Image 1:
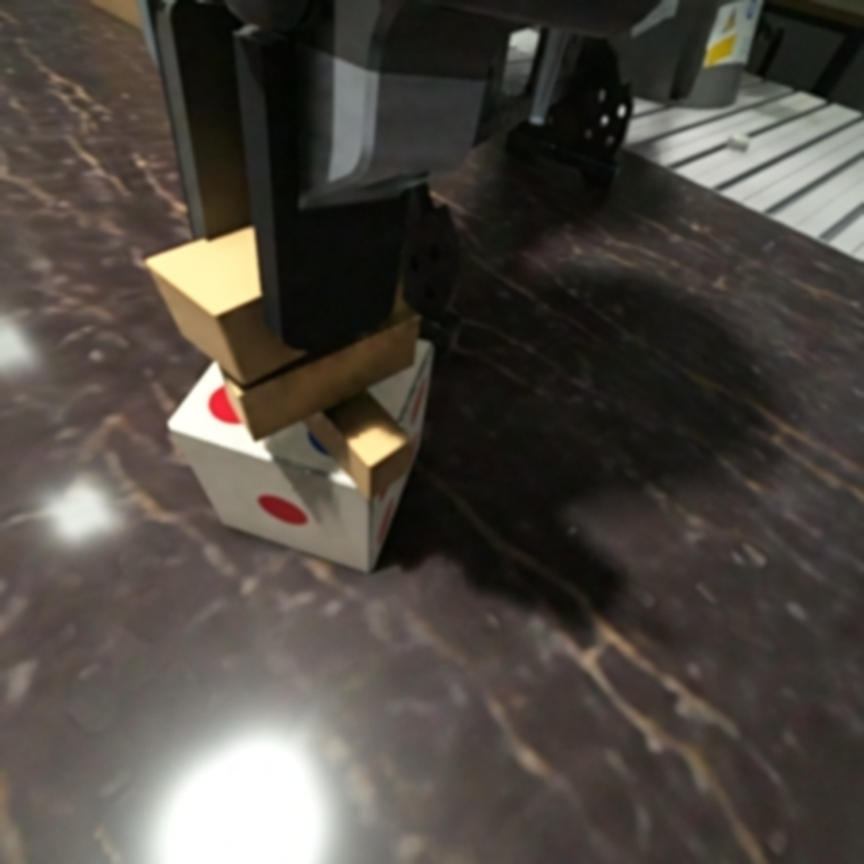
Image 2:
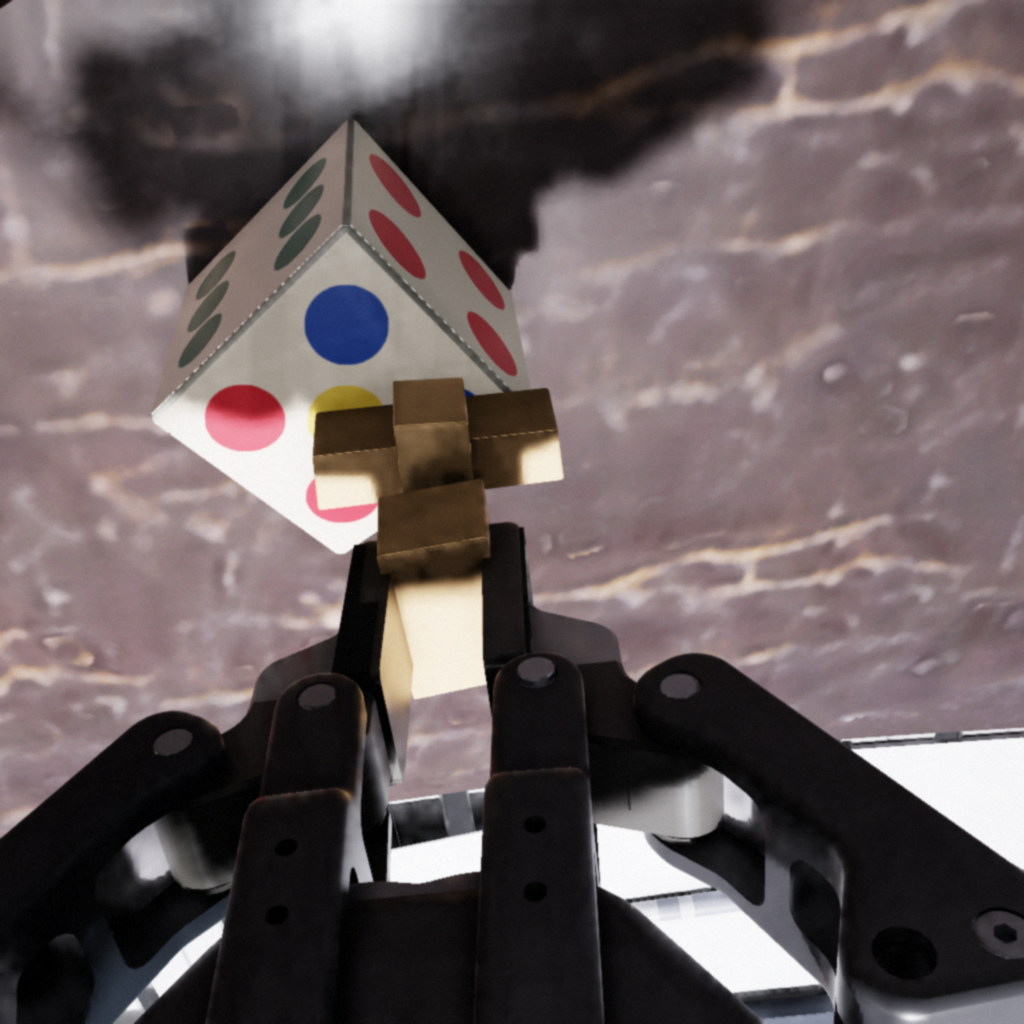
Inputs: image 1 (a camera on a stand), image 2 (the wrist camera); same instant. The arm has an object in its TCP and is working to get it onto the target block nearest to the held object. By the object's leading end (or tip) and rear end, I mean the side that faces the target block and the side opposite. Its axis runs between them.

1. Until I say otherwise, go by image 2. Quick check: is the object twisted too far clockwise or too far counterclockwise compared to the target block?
counterclockwise

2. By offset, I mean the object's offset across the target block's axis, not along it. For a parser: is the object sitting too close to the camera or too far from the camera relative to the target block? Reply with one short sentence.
It is too far from the camera.

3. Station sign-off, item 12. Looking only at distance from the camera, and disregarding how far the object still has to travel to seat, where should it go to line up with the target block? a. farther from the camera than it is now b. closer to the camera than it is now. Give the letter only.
b

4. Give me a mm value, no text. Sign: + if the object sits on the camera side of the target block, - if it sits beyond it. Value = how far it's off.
-5

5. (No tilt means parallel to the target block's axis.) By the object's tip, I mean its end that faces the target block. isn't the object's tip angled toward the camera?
yes

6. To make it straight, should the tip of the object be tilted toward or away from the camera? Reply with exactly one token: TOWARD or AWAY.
AWAY
